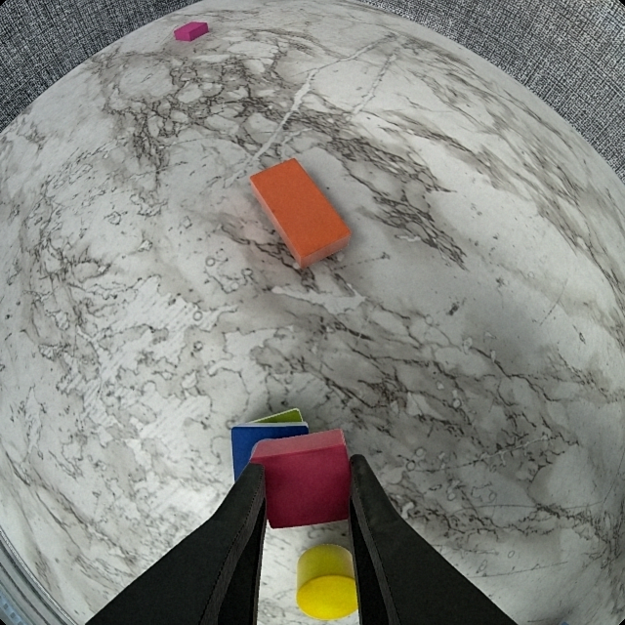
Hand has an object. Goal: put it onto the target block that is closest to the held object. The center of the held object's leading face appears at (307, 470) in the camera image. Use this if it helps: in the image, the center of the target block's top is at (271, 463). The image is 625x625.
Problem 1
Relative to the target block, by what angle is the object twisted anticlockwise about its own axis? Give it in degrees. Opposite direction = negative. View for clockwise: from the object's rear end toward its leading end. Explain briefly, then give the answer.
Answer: Across its leading end, its midline runs from (266, 475) to (348, 463)
Matched to the target block, that would run from (265, 470) to (348, 468)
So it's rolled about 8° anticlockwise
=> 8
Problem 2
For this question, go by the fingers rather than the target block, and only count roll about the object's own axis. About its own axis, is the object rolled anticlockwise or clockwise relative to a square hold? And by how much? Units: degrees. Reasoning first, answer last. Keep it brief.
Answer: Across its leading end, its midline runs from (266, 475) to (348, 463)
Square in the fingers, that would run from (265, 469) to (348, 469)
So it's rolled about 10° anticlockwise
=> Anticlockwise, 10°
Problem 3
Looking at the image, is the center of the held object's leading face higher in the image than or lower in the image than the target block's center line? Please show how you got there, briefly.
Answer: Leading end at (307, 470), target block at (271, 463)
Gap along the axis ≈ 5.1 mm
Pushed straight on, it lands at (306, 466)
Its miss has a component of 2.5 px toward the bottom of the picture
Scale that way ≈ 2.45 px/mm
Offset = 2.5 / 2.45 = 1.0 mm
=> Lower
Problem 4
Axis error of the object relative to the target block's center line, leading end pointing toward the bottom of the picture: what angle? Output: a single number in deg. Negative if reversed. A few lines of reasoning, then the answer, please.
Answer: Leading end at (307, 470)
10 mm back along its center line: (306, 484)
If it were straight, that would be at (307, 477)
The difference has a component of 6.3 px toward the bottom of the picture
At about 2.73 px/mm, that's 6.3 / 2.73 = 2.3 mm
Its rear end leans asin(2.3 / 10) = 13° that way, so its leading end points toward the top of the picture
=> -13
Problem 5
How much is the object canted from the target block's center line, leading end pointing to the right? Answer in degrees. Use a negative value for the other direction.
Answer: 2
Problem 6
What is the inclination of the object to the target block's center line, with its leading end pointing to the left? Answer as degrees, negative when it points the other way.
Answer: -2
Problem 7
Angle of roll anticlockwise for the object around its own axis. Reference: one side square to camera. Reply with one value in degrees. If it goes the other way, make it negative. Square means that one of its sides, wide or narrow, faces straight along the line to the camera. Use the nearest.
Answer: 14
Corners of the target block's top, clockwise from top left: (229, 426), (308, 425), (312, 497), (235, 498)
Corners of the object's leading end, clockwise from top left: (257, 440), (341, 427), (354, 494), (275, 506)
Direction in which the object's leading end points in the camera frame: [0.01, 0.02, 1.00]
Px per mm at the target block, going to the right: 2.6
